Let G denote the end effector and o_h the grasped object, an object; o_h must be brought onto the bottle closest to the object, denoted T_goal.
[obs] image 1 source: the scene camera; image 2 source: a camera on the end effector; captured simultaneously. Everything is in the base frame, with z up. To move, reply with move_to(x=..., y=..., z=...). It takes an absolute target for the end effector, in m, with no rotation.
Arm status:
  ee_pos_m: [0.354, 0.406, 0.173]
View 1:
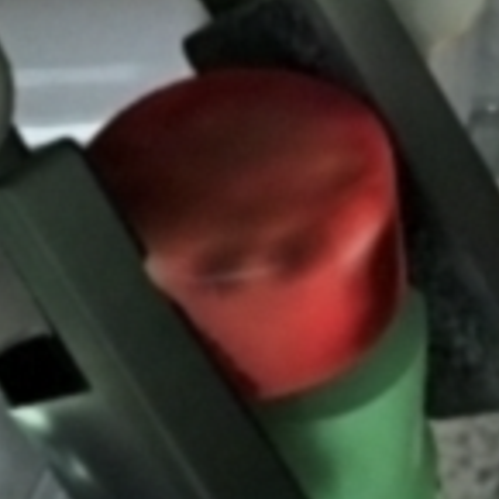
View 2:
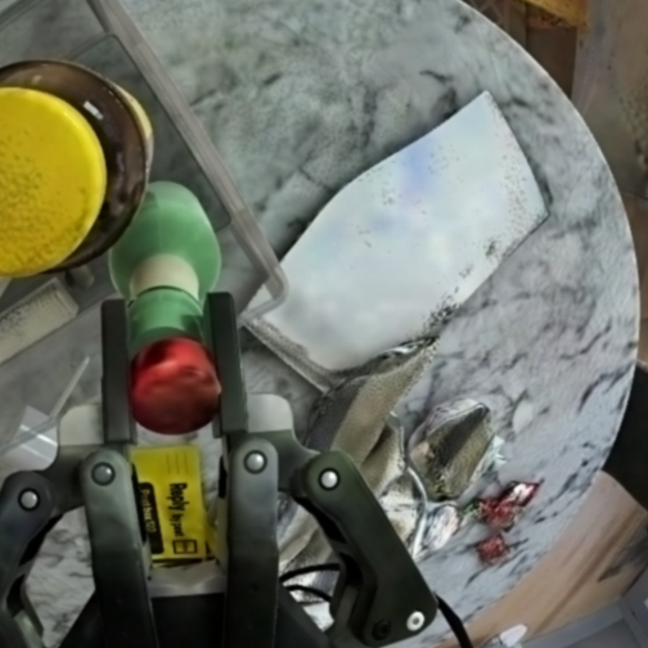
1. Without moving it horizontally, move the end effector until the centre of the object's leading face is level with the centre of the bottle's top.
move_to(x=0.354, y=0.406, z=0.170)
